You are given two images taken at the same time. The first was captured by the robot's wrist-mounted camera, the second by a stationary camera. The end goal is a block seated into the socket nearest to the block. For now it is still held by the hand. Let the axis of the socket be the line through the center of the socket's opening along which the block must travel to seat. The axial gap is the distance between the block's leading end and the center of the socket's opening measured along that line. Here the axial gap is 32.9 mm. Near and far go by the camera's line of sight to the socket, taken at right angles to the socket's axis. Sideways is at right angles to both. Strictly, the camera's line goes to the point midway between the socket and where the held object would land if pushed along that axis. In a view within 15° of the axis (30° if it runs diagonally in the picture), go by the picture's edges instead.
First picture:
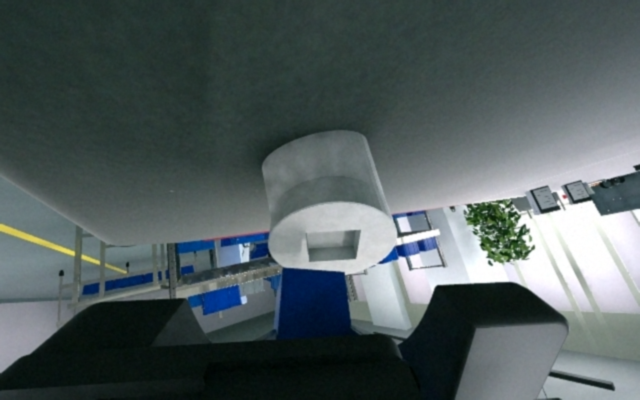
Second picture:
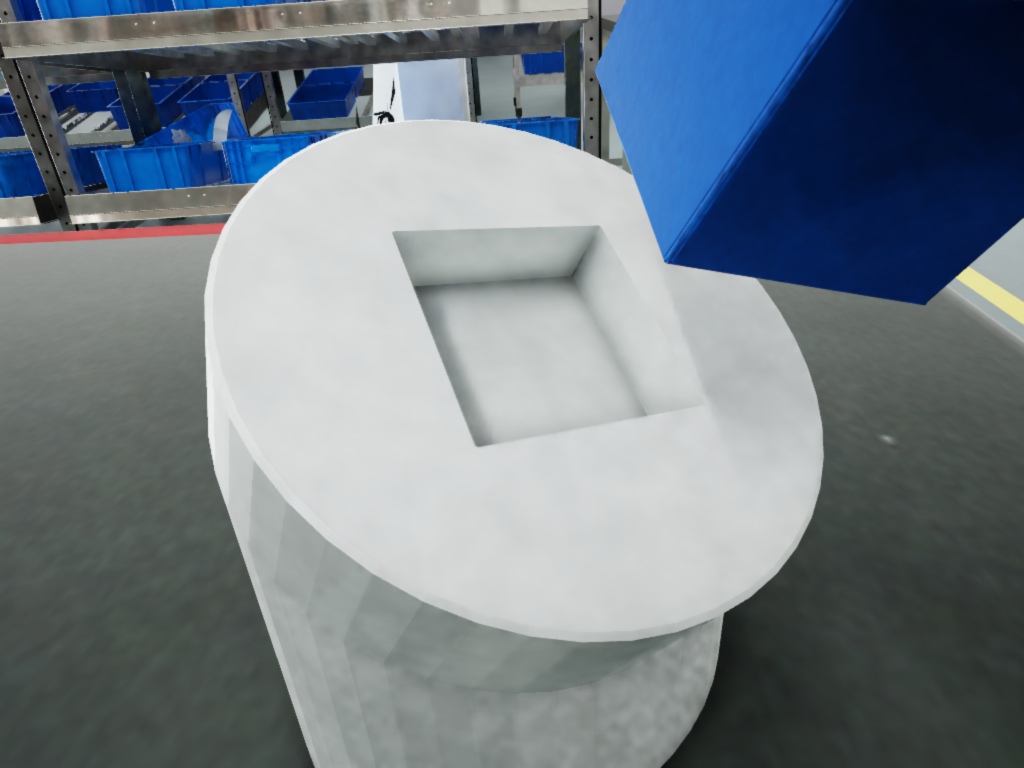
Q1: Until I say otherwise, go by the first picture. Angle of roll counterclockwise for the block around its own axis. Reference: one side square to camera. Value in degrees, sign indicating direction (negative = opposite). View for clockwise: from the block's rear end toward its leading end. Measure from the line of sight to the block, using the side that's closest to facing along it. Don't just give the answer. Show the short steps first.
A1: Across its leading end, its midline runs from (279, 281) to (336, 285)
Square to the camera, that would run from (279, 284) to (337, 282)
So it's rolled about 11° clockwise
Answer: -11
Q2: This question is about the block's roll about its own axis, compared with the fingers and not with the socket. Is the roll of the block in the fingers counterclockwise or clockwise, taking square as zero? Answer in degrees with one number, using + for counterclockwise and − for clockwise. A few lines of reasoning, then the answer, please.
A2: Across its leading end, its midline runs from (279, 281) to (336, 285)
Square in the fingers, that would run from (279, 284) to (337, 282)
So it's rolled about 12° clockwise
Answer: -12
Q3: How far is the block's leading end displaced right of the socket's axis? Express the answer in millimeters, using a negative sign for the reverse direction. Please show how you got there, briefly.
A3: Leading end at (308, 283), socket at (332, 247)
Gap along the axis ≈ 32.9 mm
Pushed straight in, it lands at (307, 246)
Its miss has a component of 24.9 px left
Scale that way ≈ 1.15 px/mm
Offset = 24.9 / 1.15 = 21.7 mm
Answer: -21.7
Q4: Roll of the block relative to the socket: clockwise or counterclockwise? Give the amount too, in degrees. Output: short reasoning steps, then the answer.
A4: Across its leading end, its midline runs from (279, 281) to (336, 285)
Matched to the socket, that would run from (279, 284) to (337, 281)
So it's rolled about 14° clockwise
Answer: 14° clockwise
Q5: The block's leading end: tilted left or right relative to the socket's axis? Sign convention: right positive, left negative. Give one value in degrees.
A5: 1
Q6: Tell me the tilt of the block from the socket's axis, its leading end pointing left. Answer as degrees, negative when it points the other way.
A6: -1
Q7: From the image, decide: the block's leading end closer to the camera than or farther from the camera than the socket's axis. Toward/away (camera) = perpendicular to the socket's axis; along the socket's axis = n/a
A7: Closer
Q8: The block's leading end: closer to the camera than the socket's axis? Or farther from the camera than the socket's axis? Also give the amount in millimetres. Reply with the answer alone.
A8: 3.1 mm closer
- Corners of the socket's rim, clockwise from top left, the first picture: (305, 232), (361, 229), (356, 259), (308, 262)
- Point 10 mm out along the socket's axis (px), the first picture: (334, 257)
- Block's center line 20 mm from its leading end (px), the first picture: (308, 311)
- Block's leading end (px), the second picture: (751, 182)
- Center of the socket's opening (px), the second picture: (548, 318)
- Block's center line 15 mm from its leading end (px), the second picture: (814, 95)
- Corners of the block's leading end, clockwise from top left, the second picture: (593, 68), (811, 125), (926, 306), (663, 264)
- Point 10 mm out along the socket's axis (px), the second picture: (569, 279)
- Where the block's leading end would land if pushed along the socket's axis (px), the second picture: (652, 319)
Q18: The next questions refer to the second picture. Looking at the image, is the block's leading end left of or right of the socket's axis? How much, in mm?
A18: 16.1 mm right
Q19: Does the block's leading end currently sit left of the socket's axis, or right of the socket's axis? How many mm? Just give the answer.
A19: 16.1 mm right
